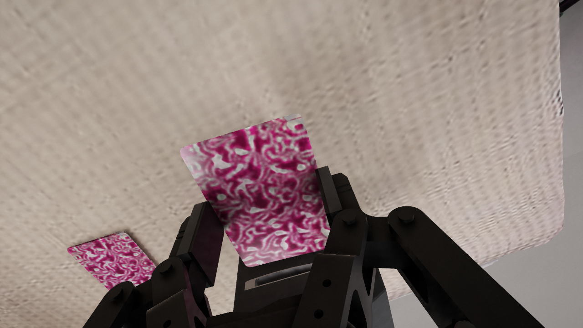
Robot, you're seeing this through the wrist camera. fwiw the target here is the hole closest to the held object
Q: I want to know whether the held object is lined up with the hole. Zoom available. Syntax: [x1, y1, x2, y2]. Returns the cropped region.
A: [160, 78, 410, 328]
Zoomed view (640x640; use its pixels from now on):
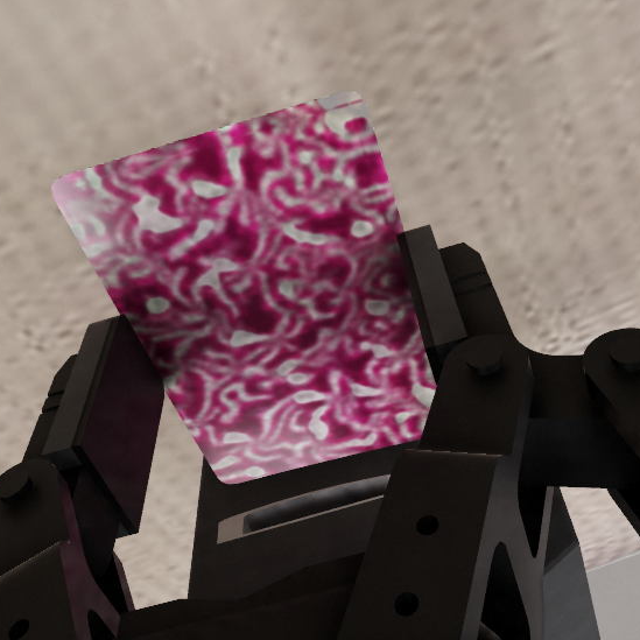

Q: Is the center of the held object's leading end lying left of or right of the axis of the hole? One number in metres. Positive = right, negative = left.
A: -0.002

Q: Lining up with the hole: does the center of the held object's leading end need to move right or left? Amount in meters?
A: right, 0.002 m

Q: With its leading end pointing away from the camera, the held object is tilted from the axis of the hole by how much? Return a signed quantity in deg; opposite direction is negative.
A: 0

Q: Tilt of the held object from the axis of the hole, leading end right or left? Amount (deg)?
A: left, 1 deg

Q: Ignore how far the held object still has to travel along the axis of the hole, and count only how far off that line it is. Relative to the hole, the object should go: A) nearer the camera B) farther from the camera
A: B

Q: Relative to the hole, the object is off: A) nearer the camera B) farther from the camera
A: A

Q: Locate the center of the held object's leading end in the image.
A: (341, 457)

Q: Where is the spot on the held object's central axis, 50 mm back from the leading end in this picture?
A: (270, 296)

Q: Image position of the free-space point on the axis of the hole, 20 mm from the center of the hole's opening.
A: (341, 437)

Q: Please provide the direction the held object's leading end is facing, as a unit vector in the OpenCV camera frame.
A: [0.29, 0.80, 0.53]

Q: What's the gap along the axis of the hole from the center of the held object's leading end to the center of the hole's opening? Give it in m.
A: 0.018 m

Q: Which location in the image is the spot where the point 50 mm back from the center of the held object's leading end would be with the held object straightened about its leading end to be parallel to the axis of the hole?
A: (268, 298)

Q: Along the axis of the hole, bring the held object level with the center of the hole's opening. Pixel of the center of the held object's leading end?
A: (362, 502)

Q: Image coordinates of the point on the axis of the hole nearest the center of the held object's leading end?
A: (344, 443)
